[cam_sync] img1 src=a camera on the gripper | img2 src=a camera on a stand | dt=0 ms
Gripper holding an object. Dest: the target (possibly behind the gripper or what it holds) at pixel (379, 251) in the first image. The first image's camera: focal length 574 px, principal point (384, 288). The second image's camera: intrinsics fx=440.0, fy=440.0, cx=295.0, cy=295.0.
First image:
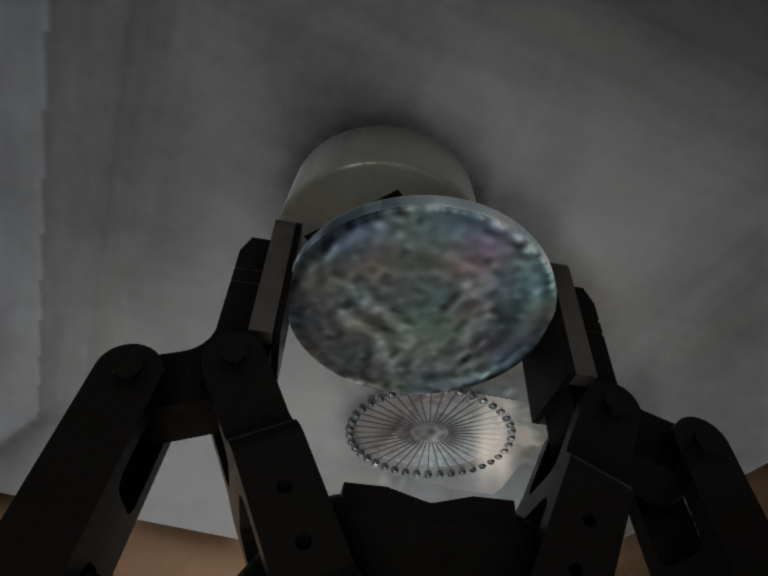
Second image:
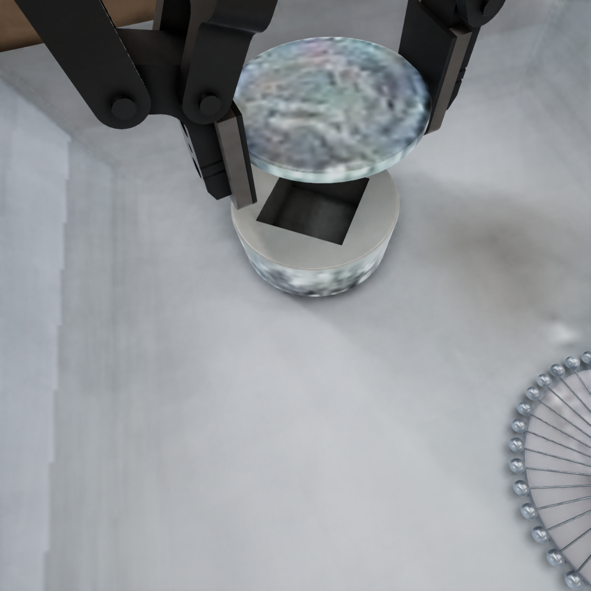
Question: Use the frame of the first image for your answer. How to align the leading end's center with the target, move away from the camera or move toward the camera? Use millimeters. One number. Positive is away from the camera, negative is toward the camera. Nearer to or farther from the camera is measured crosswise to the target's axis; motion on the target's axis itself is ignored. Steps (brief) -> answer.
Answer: The first image: leading end at (419, 302), target at (379, 251)
The second image: leading end at (324, 109), target at (314, 198)
Let g be the gap along the axis, d the offset away from the first image's camera, and s the offset to the right in the first image
s ≈ 10.9 mm
In the first image it looks 11.7 mm out along the axis: 0.66 g + 0.75 d - 0.04 s = 11.7
In the second image it looks 27.5 mm out along the axis: 0.65 g - 0.61 d + 0.44 s = 27.5
Solving: g = 27.4 mm, d = -8.0 mm
Answer: 8.0
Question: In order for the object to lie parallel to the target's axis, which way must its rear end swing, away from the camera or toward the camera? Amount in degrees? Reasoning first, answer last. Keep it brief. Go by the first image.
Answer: If it were straight, the object would be seen about 46° from end-on
It's seen about 46° from end-on
Its rear end leans 46 - 46 = 0°
Answer: 0°
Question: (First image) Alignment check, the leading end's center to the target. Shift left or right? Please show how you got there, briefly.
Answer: Leading end at (419, 302), target at (379, 251)
Gap along the axis ≈ 27.2 mm
Pushed straight on, it lands at (418, 231)
Its miss has a component of 38.2 px right
Scale that way ≈ 3.51 px/mm
Offset = 38.2 / 3.51 = 10.9 mm
Answer: left
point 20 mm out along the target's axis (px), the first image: (376, 301)
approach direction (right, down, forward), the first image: [0.04, -0.71, 0.70]
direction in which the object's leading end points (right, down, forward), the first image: [0.02, -0.70, 0.72]
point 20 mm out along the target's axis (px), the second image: (312, 156)
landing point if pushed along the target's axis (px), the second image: (324, 171)
